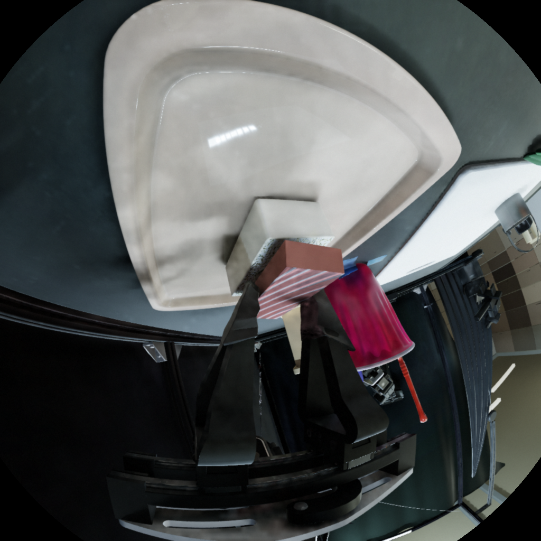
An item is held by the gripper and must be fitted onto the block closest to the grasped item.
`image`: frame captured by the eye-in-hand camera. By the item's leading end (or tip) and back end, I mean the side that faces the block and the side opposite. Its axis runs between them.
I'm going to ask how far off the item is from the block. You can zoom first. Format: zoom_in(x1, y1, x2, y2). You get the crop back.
zoom_in(190, 160, 390, 360)
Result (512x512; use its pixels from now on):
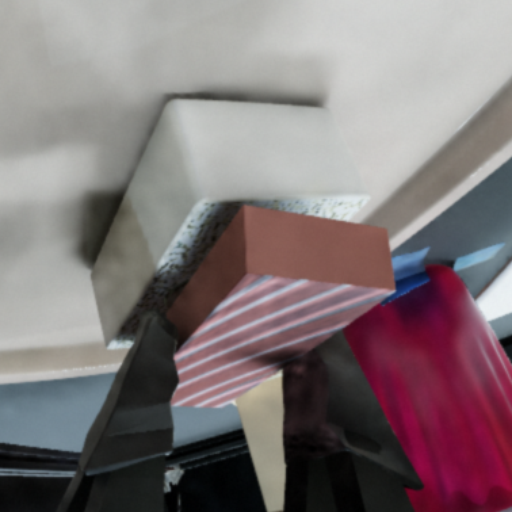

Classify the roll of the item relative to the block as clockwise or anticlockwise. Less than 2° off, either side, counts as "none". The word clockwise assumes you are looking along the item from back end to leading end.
Anticlockwise

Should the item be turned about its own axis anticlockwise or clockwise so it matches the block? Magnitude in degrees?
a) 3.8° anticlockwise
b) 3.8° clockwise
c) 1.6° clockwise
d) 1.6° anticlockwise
b

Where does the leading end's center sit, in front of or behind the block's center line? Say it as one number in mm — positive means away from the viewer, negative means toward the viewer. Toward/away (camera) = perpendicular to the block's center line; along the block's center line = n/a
-7.7

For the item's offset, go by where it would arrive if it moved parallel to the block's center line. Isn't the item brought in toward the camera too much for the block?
Yes

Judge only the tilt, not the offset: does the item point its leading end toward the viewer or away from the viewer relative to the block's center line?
Away

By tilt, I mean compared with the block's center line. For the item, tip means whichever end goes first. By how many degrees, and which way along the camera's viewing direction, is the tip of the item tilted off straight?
5.4° away from the camera

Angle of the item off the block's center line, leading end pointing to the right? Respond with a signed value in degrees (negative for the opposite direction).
12.8

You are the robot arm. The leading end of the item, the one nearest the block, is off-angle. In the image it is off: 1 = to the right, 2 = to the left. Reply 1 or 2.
1
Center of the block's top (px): [218, 290]
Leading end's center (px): [228, 312]
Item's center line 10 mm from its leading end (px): [230, 360]
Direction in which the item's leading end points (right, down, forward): [-0.03, -0.91, 0.42]
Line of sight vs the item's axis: 68.3°
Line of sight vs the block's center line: 70.7°
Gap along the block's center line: 7.9 mm
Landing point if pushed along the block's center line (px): [217, 277]
